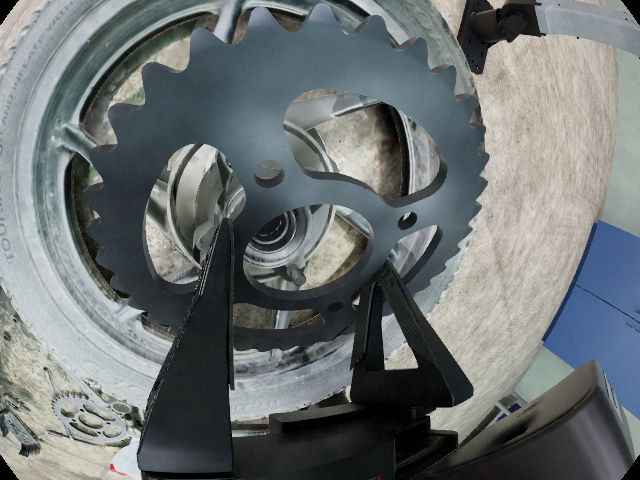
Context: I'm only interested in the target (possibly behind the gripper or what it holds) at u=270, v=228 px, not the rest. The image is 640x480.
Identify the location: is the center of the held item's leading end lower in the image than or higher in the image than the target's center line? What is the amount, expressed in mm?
Higher, 4.4 mm

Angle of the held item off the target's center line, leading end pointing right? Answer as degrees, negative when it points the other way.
6

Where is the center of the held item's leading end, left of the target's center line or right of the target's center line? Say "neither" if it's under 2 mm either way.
Right

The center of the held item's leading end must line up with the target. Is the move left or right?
Left

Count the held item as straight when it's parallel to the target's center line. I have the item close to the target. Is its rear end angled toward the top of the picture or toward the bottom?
Bottom
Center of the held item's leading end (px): (308, 250)
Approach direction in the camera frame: [-0.37, -0.35, 0.86]
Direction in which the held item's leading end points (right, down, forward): [-0.25, -0.67, 0.70]
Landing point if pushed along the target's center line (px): (281, 220)
